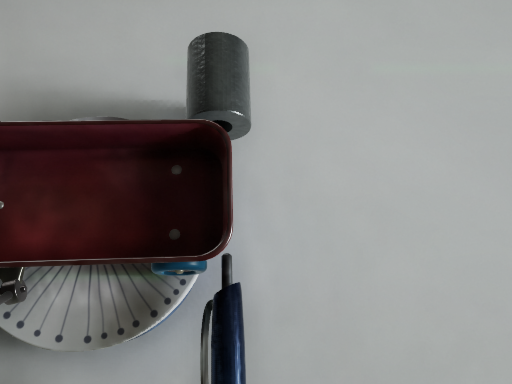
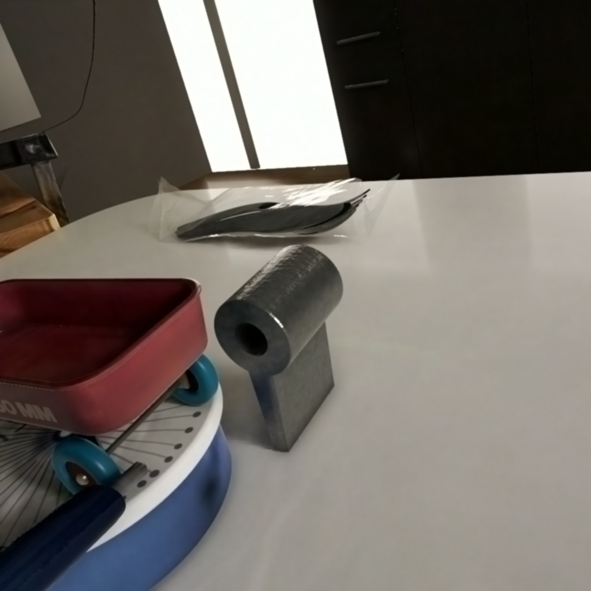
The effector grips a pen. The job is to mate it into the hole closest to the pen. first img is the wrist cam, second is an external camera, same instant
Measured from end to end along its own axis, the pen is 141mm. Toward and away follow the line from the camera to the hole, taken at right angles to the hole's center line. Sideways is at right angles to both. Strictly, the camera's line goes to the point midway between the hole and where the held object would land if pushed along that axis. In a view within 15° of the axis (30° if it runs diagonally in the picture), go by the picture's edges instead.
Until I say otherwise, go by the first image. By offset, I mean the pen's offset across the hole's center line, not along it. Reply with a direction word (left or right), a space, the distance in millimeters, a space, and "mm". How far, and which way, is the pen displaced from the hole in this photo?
right 2.9 mm

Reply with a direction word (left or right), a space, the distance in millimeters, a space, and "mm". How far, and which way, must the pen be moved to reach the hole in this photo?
left 2.9 mm

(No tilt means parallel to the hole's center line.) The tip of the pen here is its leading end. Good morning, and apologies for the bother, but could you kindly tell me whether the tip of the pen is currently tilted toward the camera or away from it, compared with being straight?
Away

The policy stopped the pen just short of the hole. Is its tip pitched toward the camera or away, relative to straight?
Its tip is pitched away from the camera.

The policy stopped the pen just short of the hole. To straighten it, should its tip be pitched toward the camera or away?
Its tip should be pitched toward the camera.
